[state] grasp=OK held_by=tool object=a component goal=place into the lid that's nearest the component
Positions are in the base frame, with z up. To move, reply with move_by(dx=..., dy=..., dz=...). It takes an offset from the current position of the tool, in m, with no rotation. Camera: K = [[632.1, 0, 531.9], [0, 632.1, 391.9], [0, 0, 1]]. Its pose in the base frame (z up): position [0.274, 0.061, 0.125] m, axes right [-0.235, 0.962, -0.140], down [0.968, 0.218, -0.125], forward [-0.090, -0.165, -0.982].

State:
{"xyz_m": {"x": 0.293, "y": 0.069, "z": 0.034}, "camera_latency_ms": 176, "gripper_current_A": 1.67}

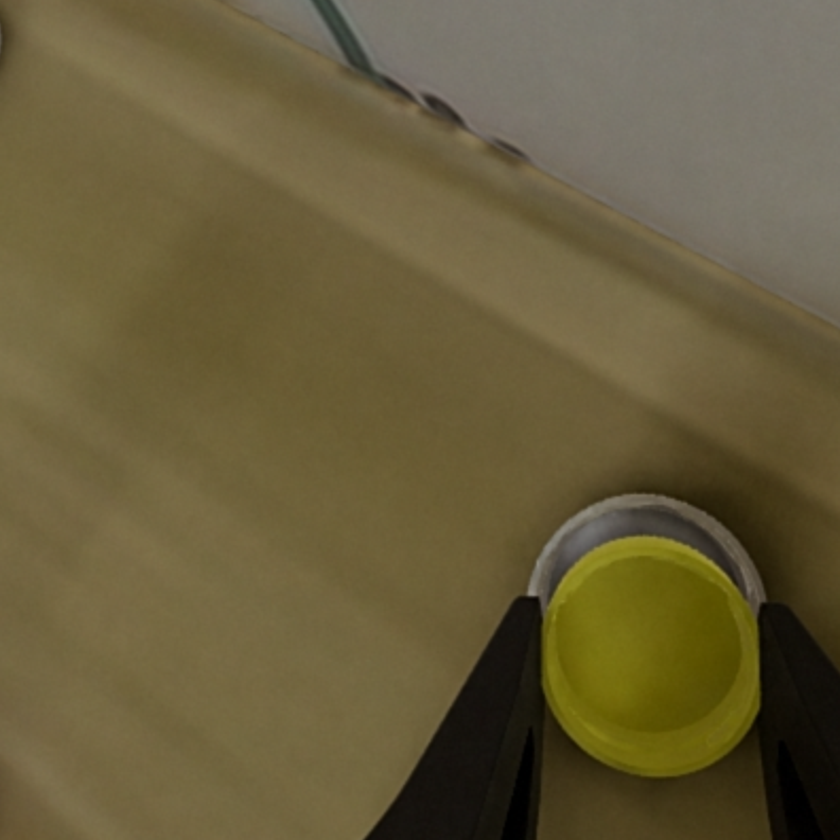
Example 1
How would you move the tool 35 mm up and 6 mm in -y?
move_by(dx=0.000, dy=-0.006, dz=0.035)
